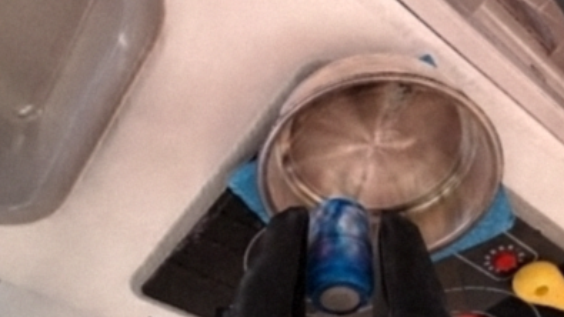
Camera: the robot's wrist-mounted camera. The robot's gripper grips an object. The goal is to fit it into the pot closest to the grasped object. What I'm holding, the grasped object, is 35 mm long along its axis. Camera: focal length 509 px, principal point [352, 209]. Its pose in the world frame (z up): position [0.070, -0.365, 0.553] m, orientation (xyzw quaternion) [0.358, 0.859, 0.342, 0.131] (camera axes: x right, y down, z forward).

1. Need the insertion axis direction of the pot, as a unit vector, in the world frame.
[0.00, 0.00, -1.00]

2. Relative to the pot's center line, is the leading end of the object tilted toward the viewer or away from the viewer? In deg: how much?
0.7° toward

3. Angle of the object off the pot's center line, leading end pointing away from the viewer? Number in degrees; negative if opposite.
-0.7

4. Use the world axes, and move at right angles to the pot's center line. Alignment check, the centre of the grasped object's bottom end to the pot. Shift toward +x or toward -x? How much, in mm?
6.4 mm -x

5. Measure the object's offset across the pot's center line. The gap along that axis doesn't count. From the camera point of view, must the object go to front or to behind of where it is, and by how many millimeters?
To behind, 7.3 mm

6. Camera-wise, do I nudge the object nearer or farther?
farther

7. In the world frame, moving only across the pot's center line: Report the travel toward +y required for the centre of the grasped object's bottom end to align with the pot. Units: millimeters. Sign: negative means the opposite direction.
15.7

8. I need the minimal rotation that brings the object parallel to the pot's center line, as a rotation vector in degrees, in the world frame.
[0, -1, 0]
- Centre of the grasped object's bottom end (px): [340, 219]
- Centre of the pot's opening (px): [379, 184]
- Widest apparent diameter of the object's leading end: 61 px
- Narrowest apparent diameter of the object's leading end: 43 px
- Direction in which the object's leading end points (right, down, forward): [-0.01, -0.69, 0.72]
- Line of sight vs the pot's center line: 40.4°

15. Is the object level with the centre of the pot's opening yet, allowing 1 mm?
No
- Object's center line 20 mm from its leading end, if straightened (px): [340, 262]
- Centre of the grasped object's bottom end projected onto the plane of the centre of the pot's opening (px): [340, 172]
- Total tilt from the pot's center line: 0.7°
